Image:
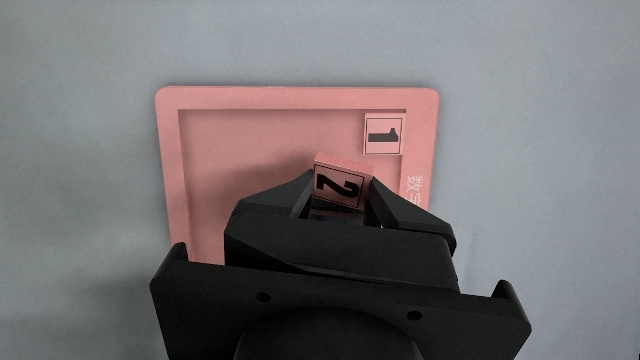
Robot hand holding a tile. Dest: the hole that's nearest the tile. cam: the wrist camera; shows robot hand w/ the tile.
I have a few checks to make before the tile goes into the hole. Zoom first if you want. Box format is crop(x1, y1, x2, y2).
crop(280, 130, 410, 260)
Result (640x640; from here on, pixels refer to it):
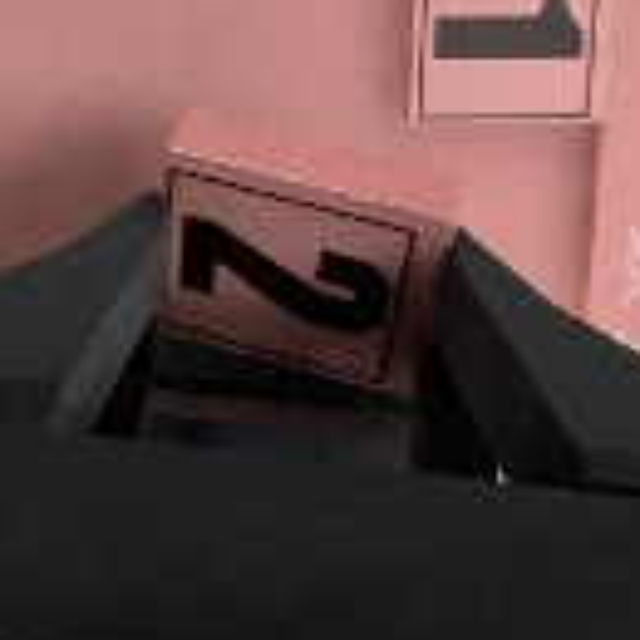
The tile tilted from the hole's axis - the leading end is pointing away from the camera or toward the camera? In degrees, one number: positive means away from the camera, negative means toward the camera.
0
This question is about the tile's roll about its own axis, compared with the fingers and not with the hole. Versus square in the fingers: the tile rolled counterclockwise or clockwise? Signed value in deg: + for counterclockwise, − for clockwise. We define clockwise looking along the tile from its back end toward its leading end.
-11
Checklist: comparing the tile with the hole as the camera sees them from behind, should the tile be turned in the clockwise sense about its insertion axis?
No
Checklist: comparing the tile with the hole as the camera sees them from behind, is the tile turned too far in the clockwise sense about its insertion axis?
Yes
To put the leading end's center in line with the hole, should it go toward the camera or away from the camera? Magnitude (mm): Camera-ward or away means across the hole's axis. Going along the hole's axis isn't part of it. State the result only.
away, 2.1 mm
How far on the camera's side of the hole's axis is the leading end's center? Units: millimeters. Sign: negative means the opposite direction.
2.1
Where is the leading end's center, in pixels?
x=288, y=343
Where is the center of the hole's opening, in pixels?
x=280, y=363
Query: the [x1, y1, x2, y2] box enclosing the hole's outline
[127, 308, 429, 420]
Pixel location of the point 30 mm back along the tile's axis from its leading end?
x=316, y=160
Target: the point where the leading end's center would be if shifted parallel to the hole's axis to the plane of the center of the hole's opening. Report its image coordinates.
x=282, y=378
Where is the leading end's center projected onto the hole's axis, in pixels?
x=287, y=327
